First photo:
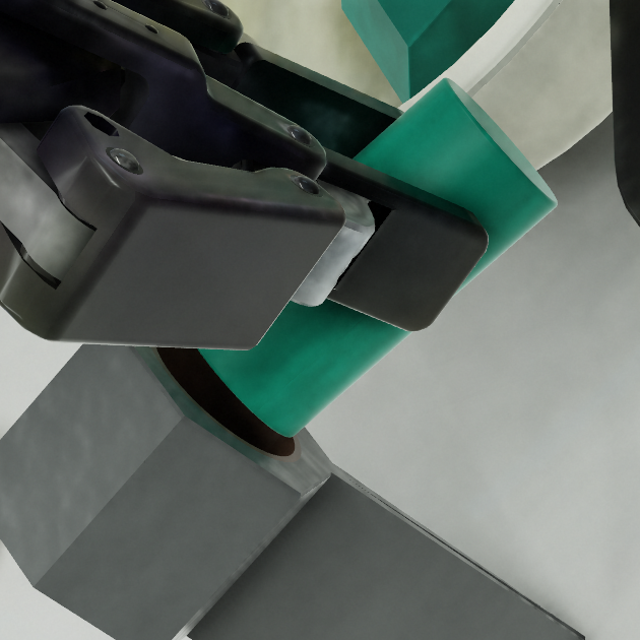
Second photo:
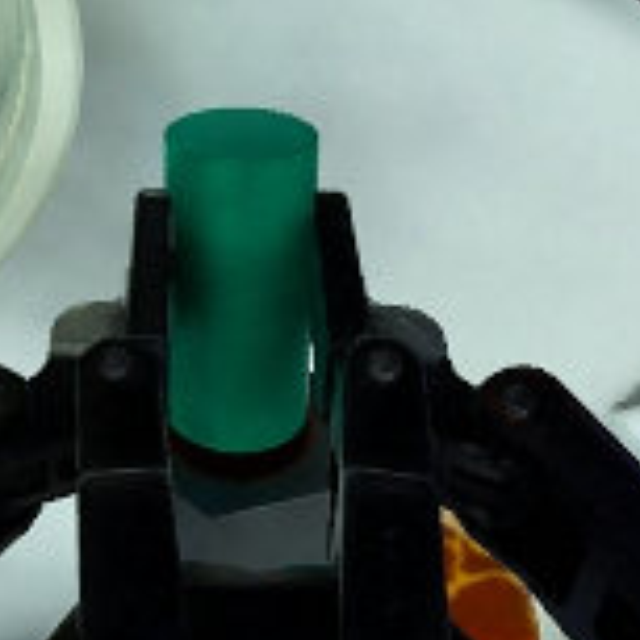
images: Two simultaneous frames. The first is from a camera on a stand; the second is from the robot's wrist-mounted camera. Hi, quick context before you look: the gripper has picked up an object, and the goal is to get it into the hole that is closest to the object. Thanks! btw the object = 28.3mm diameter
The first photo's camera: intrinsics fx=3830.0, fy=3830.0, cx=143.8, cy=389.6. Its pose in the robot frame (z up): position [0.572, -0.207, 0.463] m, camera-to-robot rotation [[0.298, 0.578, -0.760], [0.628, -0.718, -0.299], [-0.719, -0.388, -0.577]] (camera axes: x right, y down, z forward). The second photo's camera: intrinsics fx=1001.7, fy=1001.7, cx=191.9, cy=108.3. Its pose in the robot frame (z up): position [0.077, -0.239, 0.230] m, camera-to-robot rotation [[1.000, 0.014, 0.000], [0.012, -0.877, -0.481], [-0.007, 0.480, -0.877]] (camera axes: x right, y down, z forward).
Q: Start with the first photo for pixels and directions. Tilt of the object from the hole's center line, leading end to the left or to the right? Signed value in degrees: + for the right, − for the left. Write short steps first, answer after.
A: Leading end at (235, 374)
50 mm back along its center line: (459, 178)
If it were straight, that would be at (429, 155)
The difference has a component of 37.4 px to the right
At about 6.07 px/mm, that's 37.4 / 6.07 = 6.2 mm
Its rear end leans asin(6.2 / 50) = 7° that way, so its leading end points to the left
So: -7

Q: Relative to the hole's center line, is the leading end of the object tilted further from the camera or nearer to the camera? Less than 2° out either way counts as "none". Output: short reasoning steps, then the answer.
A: If it were straight, the object would be seen about 74° from end-on
It's seen about 80° from end-on
Its rear end leans 80 - 74 = 6° further from the camera, so its leading end points nearer to the camera
So: Nearer

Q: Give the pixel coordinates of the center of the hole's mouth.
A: (225, 392)

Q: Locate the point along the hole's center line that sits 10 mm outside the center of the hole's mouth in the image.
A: (263, 350)

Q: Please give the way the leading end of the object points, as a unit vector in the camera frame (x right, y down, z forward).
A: [-0.74, 0.65, 0.19]

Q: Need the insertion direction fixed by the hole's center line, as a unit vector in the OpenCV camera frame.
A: [-0.63, 0.72, 0.30]

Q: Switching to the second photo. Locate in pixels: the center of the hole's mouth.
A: (237, 419)

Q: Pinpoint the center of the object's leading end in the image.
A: (236, 408)

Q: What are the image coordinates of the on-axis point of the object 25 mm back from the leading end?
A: (238, 298)

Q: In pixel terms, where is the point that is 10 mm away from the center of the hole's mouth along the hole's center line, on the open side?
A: (238, 382)

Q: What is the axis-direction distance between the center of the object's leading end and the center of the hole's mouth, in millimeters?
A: 3.6

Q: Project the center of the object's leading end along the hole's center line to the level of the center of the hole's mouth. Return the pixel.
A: (235, 421)

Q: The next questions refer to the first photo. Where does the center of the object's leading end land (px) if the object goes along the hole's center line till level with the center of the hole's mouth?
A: (222, 390)
